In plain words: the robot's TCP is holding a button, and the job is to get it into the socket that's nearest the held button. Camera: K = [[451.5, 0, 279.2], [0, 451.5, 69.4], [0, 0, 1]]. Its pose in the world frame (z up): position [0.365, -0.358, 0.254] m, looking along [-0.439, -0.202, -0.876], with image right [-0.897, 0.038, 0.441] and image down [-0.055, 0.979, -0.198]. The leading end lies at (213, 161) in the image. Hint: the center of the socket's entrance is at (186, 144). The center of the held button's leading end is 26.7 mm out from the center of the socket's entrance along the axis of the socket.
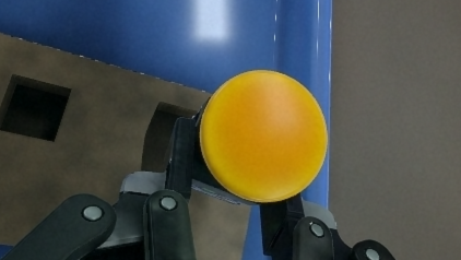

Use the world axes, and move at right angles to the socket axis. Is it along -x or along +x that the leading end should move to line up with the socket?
+x

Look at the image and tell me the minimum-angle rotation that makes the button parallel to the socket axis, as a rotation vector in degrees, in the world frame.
[-5, -6, 0]

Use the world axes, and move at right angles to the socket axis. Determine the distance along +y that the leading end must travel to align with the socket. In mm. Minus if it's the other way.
-9

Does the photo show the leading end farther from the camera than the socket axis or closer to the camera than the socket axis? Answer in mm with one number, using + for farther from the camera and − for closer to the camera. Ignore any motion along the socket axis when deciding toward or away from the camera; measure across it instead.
4

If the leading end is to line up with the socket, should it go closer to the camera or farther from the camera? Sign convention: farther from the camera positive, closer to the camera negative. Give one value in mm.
-4

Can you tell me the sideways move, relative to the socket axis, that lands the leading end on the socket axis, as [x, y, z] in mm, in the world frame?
[4.8, -8.9, 0.0]

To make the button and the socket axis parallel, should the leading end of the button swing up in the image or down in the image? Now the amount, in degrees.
up, 5.6°

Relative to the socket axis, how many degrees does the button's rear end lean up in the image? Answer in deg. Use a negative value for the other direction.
5.6

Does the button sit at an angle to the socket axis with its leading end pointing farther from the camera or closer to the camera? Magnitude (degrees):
farther, 5.8°

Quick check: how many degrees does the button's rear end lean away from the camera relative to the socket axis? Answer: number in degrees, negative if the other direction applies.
-5.8

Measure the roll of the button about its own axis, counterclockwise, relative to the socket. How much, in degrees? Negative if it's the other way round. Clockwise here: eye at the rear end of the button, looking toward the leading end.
-9.8

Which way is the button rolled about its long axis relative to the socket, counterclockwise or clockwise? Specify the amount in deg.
clockwise, 9.8°

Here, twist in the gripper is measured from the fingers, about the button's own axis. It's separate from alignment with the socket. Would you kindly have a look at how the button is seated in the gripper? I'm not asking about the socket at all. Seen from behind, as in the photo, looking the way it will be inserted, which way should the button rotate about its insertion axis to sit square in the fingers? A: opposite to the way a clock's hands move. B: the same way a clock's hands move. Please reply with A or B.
A

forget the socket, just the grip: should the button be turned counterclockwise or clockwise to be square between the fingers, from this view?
counterclockwise

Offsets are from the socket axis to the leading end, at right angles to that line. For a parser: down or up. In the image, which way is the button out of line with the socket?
down

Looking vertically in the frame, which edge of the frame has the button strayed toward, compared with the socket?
The bottom edge

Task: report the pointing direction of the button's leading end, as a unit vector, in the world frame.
[-0.11, 0.09, -0.99]
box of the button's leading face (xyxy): [162, 116, 259, 206]
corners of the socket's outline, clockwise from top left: (154, 99), (232, 120), (217, 187), (135, 170)
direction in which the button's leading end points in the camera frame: [-0.33, 0.29, 0.90]
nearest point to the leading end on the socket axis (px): (202, 140)
